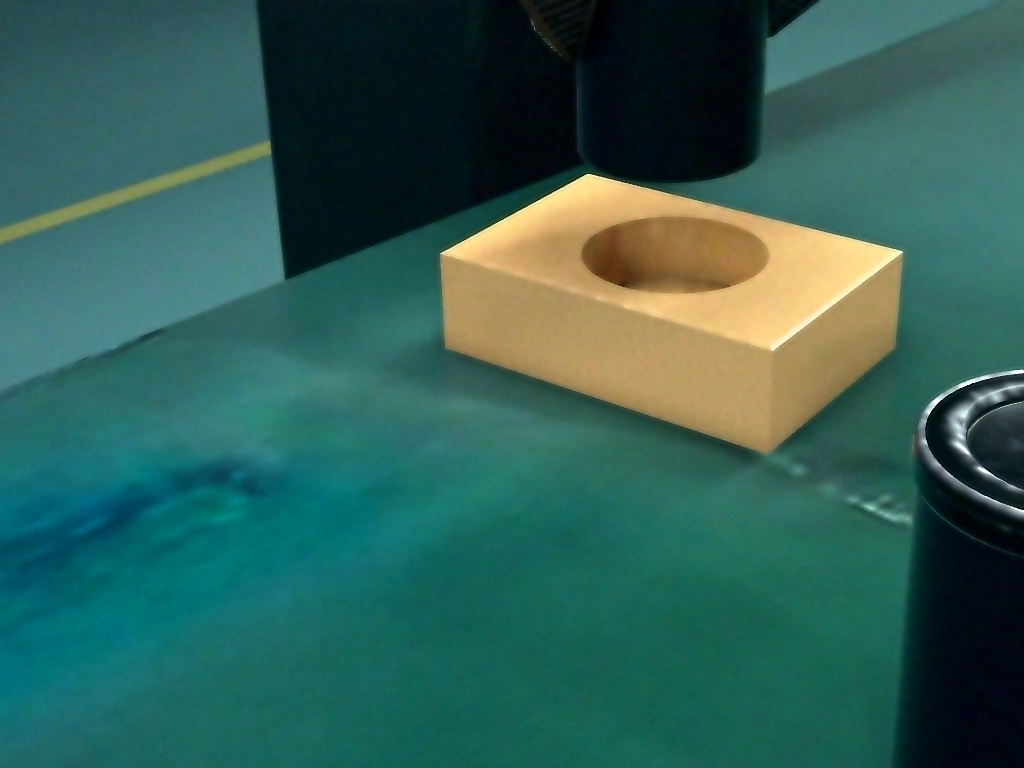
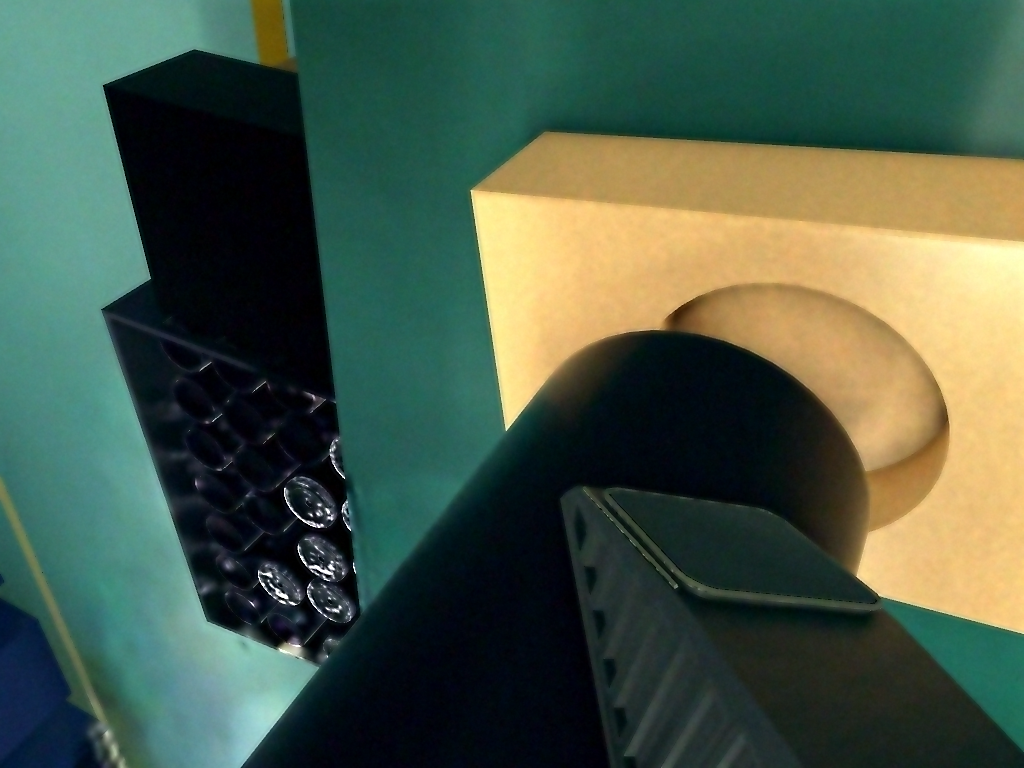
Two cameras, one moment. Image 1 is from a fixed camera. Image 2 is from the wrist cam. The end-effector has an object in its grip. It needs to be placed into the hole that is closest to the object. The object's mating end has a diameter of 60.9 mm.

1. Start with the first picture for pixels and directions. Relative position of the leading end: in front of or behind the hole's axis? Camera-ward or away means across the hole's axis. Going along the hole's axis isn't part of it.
Behind
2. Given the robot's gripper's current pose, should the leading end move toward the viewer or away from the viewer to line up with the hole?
Toward
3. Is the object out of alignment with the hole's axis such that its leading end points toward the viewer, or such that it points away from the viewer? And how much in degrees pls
1 degree away
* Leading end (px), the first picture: (669, 148)
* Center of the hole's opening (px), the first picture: (674, 253)
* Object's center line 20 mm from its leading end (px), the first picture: (670, 90)
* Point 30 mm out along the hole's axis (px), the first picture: (676, 169)
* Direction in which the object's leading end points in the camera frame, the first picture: [0.03, 0.87, 0.48]
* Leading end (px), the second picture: (689, 476)
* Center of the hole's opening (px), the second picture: (780, 420)
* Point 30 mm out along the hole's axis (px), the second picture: (738, 514)
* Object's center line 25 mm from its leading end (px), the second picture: (639, 574)
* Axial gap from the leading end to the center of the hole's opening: 32.7 mm
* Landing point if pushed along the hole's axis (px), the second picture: (741, 378)
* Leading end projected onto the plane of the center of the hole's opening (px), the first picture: (668, 239)
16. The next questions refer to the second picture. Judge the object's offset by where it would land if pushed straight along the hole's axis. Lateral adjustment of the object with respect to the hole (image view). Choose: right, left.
Right
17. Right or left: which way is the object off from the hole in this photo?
It's off to the left.
